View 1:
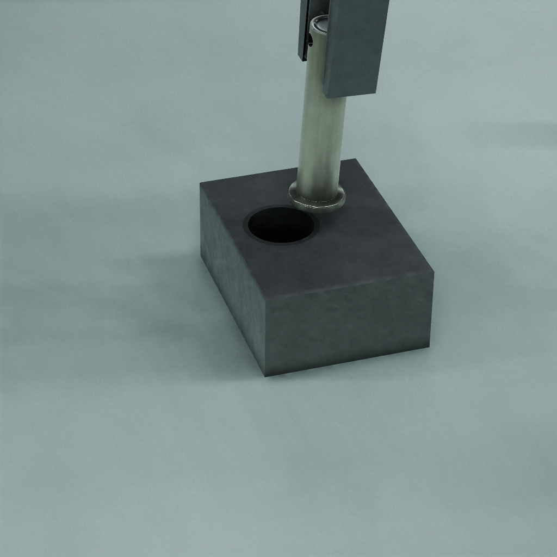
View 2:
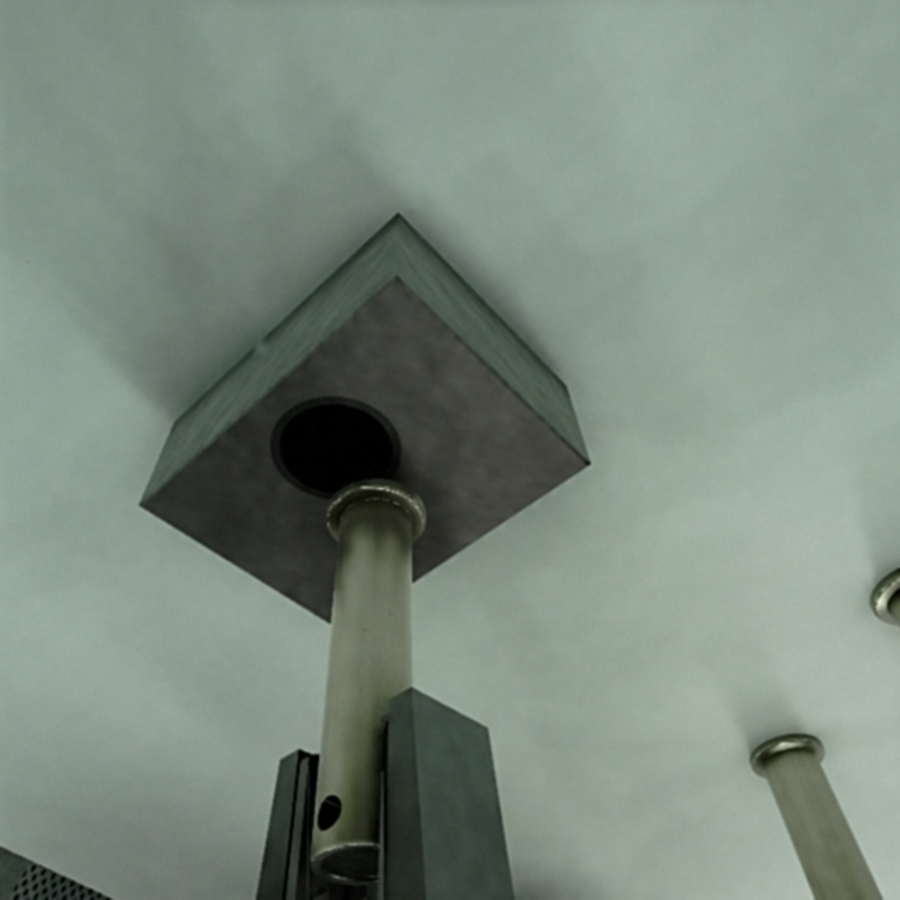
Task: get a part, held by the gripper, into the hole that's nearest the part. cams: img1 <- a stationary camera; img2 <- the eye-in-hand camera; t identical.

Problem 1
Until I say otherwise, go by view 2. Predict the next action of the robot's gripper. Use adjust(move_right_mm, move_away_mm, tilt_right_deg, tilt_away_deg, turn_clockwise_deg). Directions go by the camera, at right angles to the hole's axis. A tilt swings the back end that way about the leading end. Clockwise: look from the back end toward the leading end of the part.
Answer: adjust(-8.6, -7.8, -1, -3, 0)

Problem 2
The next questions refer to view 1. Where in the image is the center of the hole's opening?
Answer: [281, 224]

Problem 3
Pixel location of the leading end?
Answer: [316, 198]

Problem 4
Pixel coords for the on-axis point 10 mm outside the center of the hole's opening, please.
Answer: [281, 198]

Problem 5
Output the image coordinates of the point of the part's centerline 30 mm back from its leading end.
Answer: [323, 118]

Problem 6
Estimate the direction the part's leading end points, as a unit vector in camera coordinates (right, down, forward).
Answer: [-0.06, 0.82, 0.57]

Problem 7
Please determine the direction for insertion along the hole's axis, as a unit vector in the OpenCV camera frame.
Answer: [-0.01, 0.83, 0.56]

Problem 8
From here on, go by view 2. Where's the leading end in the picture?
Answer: [376, 512]

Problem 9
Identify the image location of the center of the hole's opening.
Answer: [336, 450]

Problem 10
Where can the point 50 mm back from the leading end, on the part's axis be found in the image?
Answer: [366, 765]

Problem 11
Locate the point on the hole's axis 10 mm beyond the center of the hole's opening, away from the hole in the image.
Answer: [332, 484]

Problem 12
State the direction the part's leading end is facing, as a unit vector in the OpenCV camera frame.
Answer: [-0.05, -0.65, 0.76]

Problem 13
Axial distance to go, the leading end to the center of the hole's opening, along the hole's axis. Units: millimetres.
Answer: 8.3 mm

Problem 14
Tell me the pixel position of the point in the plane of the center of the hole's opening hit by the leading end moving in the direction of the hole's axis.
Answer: [377, 484]

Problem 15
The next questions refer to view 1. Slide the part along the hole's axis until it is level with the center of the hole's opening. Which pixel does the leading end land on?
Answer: [315, 219]
